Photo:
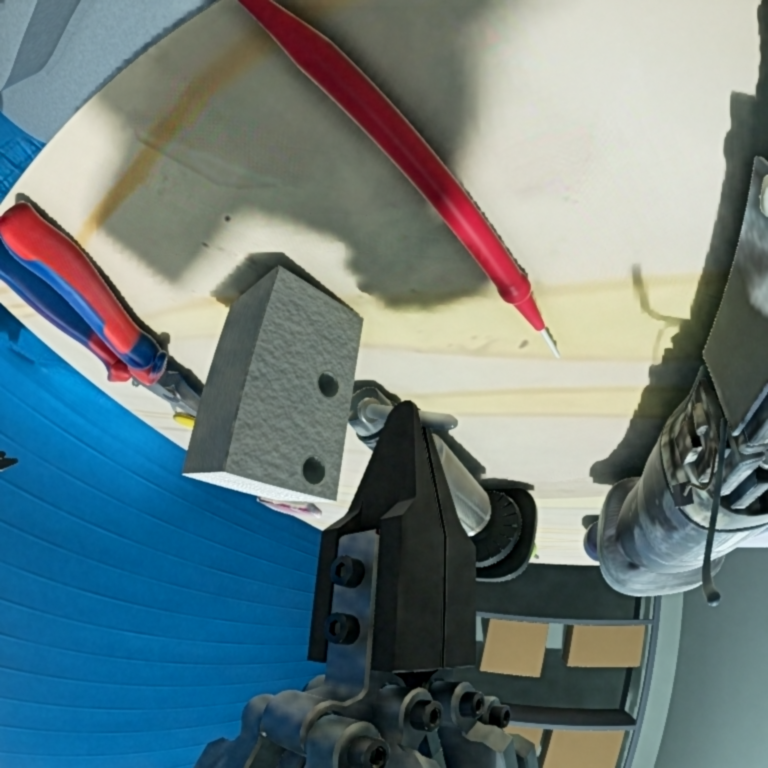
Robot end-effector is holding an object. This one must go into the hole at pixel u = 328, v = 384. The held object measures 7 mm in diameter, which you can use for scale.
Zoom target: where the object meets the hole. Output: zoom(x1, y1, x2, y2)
zoom(280, 310, 460, 490)
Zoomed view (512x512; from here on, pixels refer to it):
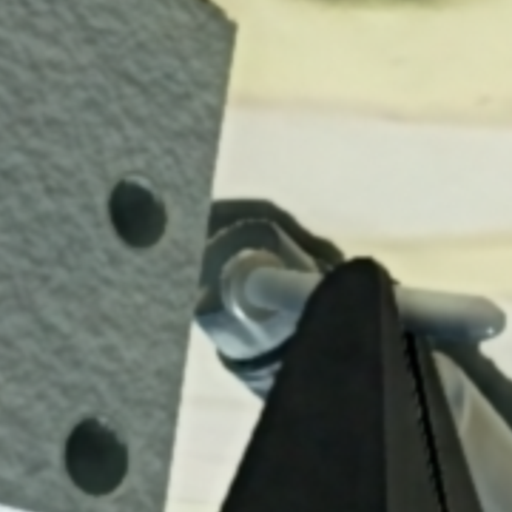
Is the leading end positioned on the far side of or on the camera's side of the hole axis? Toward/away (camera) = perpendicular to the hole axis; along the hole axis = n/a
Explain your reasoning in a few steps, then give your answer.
Leading end at [242, 284], hole at [138, 212]
Gap along the axis ≈ 15.3 mm
Pushed straight in, it lands at [144, 307]
Its miss has a component of 20.6 px towards the camera
Scale that way ≈ 7.06 px/mm
Offset = 20.6 / 7.06 = 2.9 mm
=> Camera's side
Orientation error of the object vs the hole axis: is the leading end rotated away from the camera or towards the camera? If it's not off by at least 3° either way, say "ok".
Away
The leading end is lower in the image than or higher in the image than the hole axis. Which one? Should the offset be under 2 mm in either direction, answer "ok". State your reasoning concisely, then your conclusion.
Leading end at [242, 284], hole at [138, 212]
Gap along the axis ≈ 15.3 mm
Pushed straight in, it lands at [144, 307]
Its miss has a component of 92.8 px down in the image
Scale that way ≈ 9.3 px/mm
Offset = 92.8 / 9.3 = 10.0 mm
=> Lower
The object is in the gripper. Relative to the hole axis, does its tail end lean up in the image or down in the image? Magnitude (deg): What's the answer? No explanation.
Down, 13°
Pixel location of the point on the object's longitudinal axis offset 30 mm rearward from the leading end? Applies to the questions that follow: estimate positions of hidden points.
[480, 319]
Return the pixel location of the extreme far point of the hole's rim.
[165, 205]
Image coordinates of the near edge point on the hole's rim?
[110, 219]
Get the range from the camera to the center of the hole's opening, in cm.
12.1 cm
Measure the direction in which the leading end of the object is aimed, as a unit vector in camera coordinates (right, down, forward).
[-0.65, -0.04, 0.76]
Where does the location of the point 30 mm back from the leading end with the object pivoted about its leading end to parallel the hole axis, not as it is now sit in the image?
[501, 221]
